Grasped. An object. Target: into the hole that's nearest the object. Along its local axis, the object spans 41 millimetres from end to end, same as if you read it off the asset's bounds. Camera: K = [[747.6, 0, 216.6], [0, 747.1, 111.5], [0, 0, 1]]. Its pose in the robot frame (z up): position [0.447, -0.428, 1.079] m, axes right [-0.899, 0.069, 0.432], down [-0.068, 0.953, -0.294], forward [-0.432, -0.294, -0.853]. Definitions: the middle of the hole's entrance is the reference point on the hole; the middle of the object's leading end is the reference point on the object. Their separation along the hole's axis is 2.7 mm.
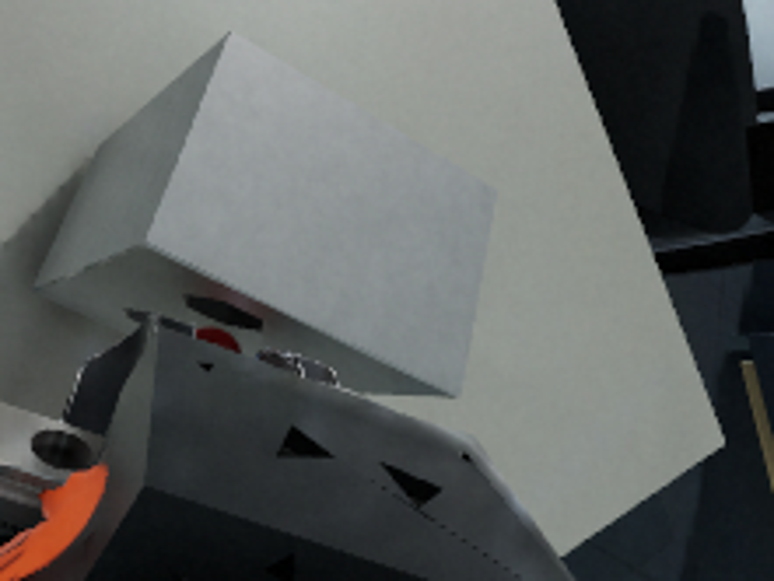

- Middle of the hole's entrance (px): [223, 313]
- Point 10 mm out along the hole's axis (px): [206, 361]

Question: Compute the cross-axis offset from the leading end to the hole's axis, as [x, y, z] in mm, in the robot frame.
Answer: [1.3, -0.6, 2.8]
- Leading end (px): [218, 329]
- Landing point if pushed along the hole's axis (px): [222, 316]

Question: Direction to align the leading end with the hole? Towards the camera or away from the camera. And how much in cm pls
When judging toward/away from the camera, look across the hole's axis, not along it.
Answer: Can't tell exactly from this view: somewhere between 0.6 cm towards and 0.8 cm away. I'd look again from closer, or from another side.

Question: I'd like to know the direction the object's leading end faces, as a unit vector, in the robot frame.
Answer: [-0.41, -0.91, -0.10]

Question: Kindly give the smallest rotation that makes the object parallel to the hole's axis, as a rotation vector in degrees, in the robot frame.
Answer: [-5, 2, -1]
